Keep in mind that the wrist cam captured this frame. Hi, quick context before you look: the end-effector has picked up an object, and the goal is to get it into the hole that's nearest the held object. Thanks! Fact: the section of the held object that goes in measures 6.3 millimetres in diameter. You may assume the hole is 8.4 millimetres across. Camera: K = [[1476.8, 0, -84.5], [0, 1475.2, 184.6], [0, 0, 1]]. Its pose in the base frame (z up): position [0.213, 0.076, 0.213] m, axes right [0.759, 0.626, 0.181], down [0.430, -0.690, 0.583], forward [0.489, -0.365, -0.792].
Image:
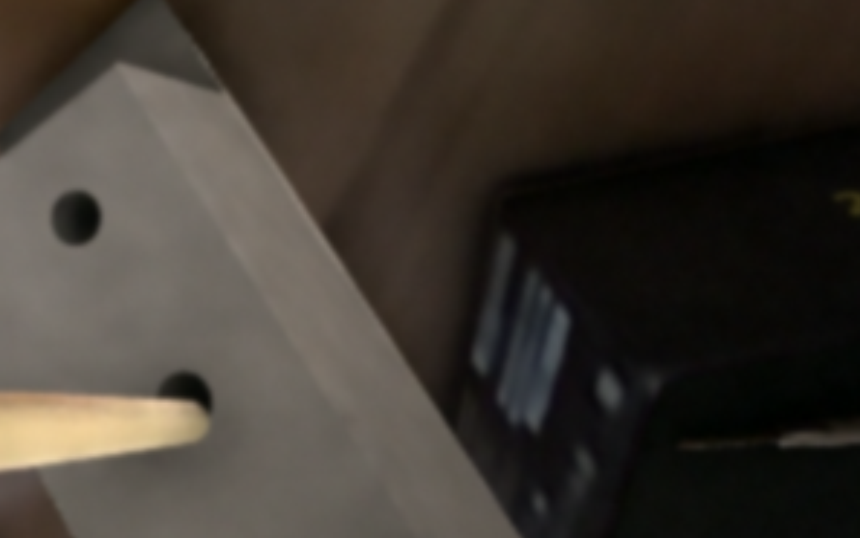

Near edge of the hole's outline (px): [212, 397]
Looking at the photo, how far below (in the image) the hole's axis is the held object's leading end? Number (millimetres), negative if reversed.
3
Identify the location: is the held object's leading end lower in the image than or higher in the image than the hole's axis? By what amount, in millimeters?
Lower, 3 mm
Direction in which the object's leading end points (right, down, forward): [0.47, 0.12, 0.87]
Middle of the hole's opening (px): [184, 401]
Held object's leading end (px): [194, 421]
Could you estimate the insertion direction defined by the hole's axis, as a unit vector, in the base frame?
[0.86, 0.00, -0.51]
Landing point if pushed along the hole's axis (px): [213, 418]
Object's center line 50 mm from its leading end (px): [49, 428]
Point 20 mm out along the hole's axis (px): [122, 409]
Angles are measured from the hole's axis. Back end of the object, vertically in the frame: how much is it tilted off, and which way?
2°, up
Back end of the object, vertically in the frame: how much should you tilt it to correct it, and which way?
2°, down
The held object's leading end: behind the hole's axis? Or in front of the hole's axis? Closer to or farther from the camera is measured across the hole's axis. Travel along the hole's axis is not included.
In front
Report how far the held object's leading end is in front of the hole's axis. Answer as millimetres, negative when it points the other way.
4
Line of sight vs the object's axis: 18°
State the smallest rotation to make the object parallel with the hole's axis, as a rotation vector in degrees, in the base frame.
[3, -1, 5]
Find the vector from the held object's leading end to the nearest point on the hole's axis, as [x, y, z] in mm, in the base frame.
[-2.3, -1.8, -3.9]
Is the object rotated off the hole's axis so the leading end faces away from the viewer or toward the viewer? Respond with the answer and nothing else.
Away
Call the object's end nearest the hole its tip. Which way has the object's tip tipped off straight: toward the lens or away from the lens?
Away from the lens, by 6°.
